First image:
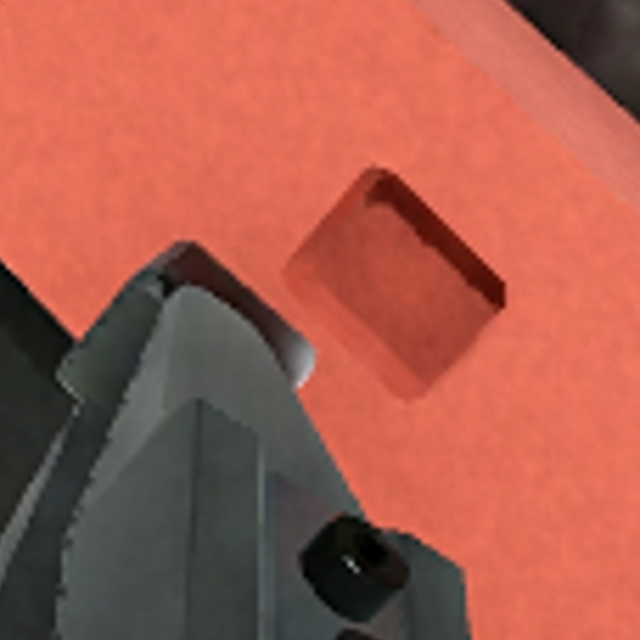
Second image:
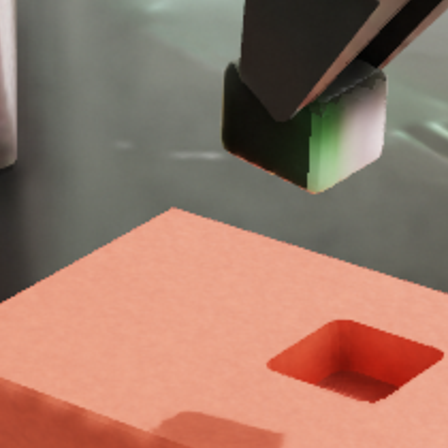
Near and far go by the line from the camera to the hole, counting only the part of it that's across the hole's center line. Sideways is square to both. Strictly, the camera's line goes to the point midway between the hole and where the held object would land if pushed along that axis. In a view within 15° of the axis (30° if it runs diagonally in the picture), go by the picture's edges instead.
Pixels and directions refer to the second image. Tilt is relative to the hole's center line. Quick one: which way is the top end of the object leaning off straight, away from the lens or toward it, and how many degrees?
Toward the lens, 7°
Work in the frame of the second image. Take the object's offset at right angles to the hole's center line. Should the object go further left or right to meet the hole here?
right
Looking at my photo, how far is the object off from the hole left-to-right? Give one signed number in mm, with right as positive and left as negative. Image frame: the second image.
-4.4 mm
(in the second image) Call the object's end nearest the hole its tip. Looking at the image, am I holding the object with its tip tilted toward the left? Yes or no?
Yes
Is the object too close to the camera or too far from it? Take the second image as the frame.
Too close
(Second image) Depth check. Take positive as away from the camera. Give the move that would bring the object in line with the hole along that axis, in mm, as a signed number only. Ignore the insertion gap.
+1.2
